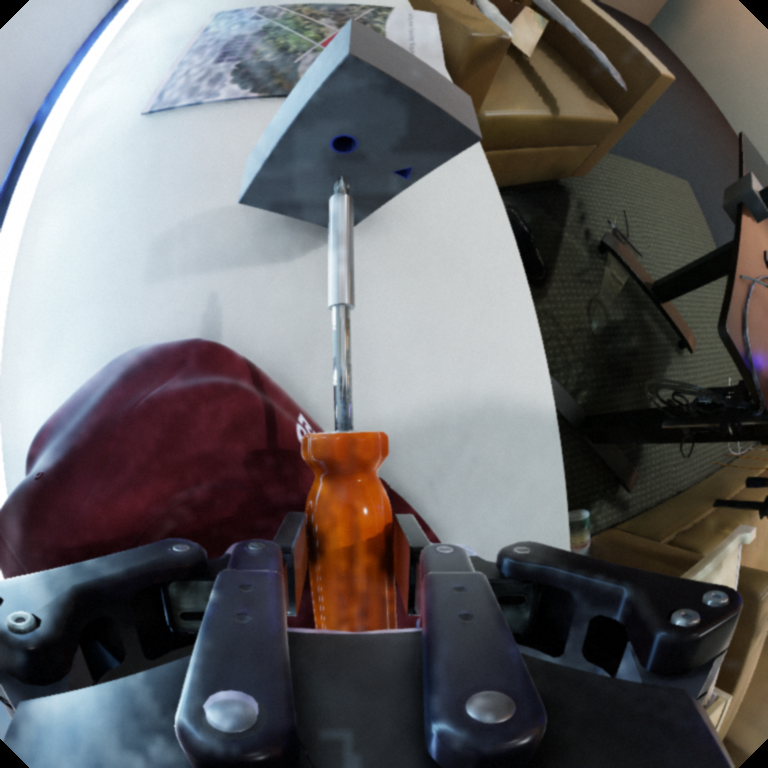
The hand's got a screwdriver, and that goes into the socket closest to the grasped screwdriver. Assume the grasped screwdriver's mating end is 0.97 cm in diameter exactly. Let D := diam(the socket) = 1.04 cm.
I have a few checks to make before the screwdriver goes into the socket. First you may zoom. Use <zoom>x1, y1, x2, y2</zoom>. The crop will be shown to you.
<zoom>270, 120, 400, 250</zoom>
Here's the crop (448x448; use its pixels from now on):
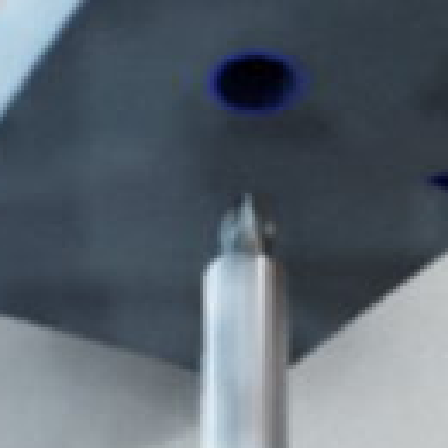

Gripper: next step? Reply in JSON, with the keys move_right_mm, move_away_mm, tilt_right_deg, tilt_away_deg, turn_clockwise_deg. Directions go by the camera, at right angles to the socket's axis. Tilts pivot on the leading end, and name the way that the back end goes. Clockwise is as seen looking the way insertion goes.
{"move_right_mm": 0.4, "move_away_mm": -2.4, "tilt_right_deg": -1, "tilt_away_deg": -1, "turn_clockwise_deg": 0}

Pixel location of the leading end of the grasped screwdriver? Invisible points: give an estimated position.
[247, 196]

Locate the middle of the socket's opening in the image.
[255, 83]

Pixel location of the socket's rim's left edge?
[214, 83]

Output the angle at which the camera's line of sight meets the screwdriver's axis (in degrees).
50.2°

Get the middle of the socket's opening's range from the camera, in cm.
17.0 cm

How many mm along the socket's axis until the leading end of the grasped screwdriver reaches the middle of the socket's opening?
18 mm

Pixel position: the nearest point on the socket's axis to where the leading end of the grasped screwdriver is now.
[251, 184]

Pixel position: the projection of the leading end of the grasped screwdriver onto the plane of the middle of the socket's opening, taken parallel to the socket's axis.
[251, 96]
